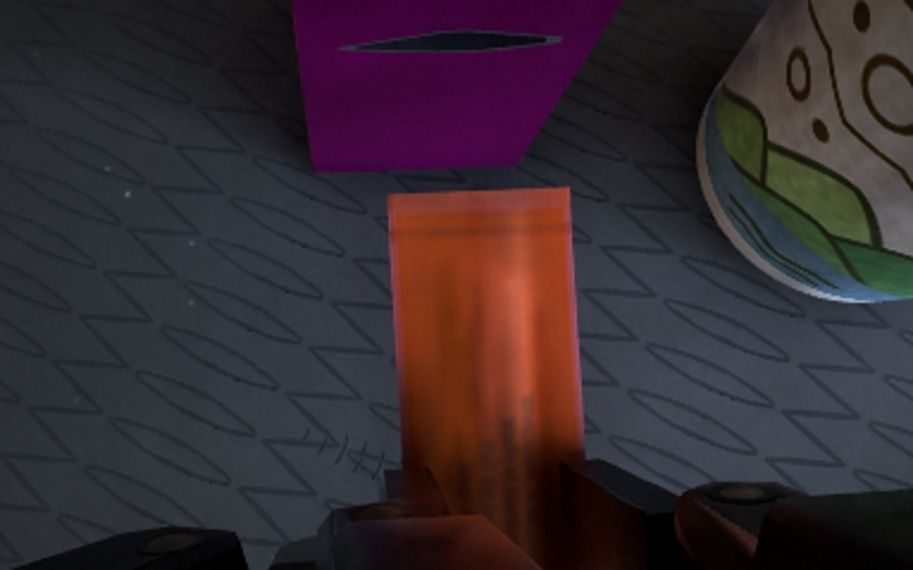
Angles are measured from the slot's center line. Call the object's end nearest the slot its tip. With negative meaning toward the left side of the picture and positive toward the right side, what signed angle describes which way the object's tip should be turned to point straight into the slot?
-2°
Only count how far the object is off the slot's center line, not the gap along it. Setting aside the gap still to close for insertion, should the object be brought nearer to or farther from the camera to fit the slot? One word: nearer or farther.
nearer
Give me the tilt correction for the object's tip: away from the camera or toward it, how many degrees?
Away from the camera, 11°
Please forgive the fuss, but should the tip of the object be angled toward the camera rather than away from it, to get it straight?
No
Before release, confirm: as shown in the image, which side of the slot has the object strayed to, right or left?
Right
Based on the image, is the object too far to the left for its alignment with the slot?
No
